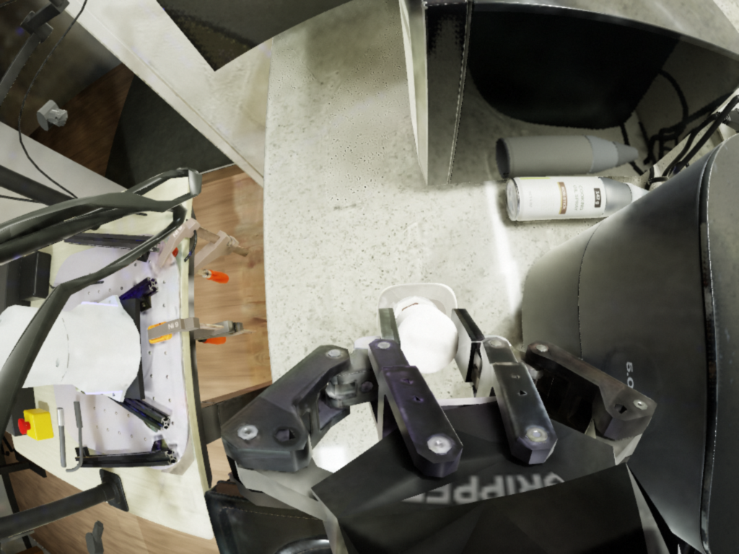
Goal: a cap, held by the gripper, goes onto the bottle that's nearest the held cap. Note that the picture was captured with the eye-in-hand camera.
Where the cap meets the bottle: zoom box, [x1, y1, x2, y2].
[340, 270, 460, 390]
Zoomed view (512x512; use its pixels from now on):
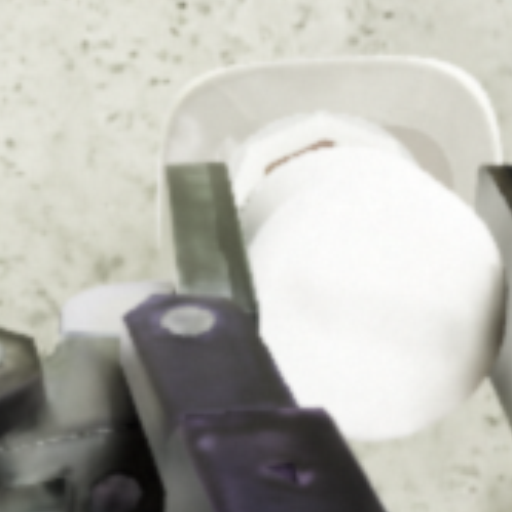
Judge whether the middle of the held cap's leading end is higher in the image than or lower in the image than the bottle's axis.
Lower
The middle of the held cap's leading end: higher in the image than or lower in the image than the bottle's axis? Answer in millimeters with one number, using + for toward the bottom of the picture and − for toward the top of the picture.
+6.9
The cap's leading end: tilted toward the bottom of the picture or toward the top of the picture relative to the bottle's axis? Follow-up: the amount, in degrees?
Up, 10 degrees
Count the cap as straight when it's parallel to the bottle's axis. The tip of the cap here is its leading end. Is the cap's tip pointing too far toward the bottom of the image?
No
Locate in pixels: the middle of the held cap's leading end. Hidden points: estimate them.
(346, 270)
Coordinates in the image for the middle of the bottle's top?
(324, 216)
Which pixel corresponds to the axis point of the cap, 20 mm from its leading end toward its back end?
(372, 302)
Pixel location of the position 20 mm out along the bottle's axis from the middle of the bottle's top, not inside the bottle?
(320, 210)
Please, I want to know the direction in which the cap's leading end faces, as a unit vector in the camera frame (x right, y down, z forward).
[0.01, -0.01, 1.00]
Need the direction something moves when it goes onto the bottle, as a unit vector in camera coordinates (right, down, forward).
[0.16, 0.16, 0.97]
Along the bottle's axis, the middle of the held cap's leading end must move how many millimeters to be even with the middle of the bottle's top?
Hard to tell from nearly end-on: probably 0 to 17 mm. A side view would help.
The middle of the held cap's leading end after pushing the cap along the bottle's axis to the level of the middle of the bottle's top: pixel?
(347, 270)
